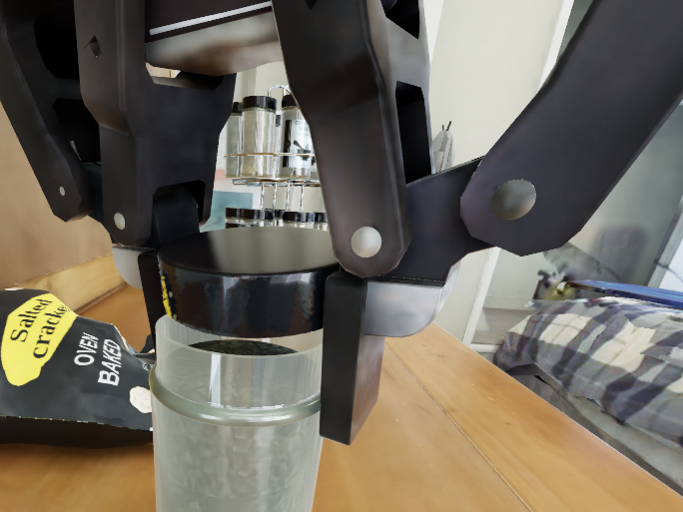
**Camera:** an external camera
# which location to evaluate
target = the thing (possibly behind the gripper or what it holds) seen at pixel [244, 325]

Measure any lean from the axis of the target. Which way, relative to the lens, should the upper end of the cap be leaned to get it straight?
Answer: Away from the lens
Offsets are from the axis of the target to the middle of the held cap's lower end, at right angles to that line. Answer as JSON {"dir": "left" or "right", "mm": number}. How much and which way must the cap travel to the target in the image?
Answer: {"dir": "left", "mm": 3}
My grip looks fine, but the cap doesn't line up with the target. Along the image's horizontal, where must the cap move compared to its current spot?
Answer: To the left of it.
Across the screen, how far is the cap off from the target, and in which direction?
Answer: 3 mm to the right
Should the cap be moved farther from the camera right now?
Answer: No
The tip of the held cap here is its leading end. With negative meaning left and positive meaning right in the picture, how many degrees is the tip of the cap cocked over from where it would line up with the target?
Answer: 4.8°
